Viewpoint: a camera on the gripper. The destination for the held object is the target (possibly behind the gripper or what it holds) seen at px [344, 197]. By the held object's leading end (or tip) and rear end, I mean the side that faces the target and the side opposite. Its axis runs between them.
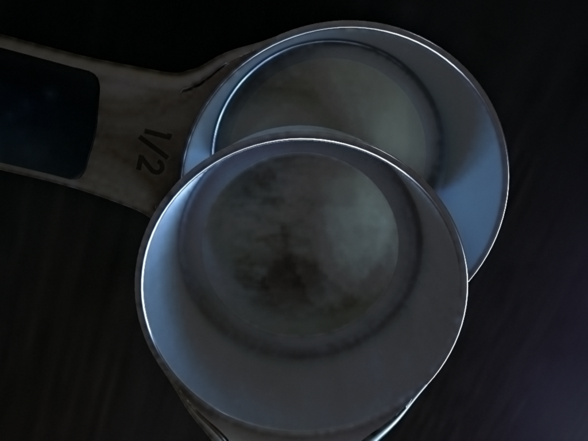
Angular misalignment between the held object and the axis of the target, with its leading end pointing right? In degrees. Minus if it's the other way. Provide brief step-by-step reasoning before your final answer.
Leading end at [300, 247]
20 mm back along its center line: [301, 284]
If it were straight, that would be at [306, 288]
The difference has a component of 4.3 px left
At about 5.38 px/mm, that's 4.3 / 5.38 = 0.8 mm
Its rear end leans asin(0.8 / 20) = 2° that way, so its leading end points right
=> 2
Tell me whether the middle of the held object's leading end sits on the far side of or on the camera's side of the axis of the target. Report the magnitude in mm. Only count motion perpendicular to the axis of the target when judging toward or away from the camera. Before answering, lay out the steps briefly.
Leading end at [300, 247], target at [344, 197]
Gap along the axis ≈ 3.0 mm
Pushed straight in, it lands at [299, 242]
Its miss has a component of 31.6 px away from the camera
Scale that way ≈ 4.28 px/mm
Offset = 31.6 / 4.28 = 7.4 mm
=> Far side, 7.4 mm
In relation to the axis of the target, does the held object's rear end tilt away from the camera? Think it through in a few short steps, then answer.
If it were straight, the held object would be seen about 22° from end-on
It's seen about 20° from end-on
Its rear end leans 22 - 20 = 2° towards the camera, so its leading end points away from the camera
=> No
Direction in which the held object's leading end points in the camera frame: [0.00, -0.30, 0.95]
